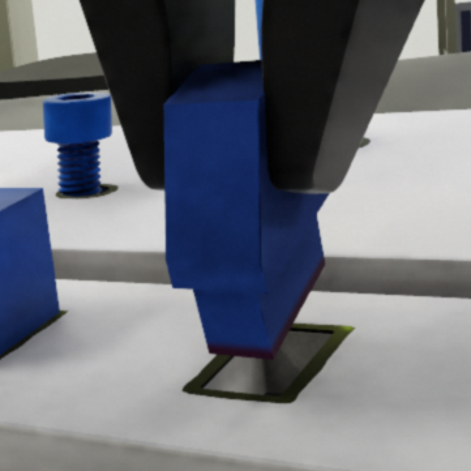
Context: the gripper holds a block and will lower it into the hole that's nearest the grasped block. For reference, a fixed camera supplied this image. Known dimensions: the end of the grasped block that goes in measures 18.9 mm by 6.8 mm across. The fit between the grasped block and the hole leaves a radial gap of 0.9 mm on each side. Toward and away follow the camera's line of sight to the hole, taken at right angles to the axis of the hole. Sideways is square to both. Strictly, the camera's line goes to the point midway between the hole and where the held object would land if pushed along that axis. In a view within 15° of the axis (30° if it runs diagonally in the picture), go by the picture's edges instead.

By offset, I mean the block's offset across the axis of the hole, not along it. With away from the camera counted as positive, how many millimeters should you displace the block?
4.5 mm

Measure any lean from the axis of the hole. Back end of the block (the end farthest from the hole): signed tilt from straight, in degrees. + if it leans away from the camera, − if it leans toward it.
-13.7°

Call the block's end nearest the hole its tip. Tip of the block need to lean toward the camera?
Yes
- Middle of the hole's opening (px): (269, 358)
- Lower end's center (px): (268, 308)
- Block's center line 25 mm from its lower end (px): (227, 94)
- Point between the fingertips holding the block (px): (252, 191)
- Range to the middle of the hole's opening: 13.7 cm
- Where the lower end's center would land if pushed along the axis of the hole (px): (273, 373)
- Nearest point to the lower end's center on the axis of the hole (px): (264, 295)
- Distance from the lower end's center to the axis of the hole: 4.5 mm
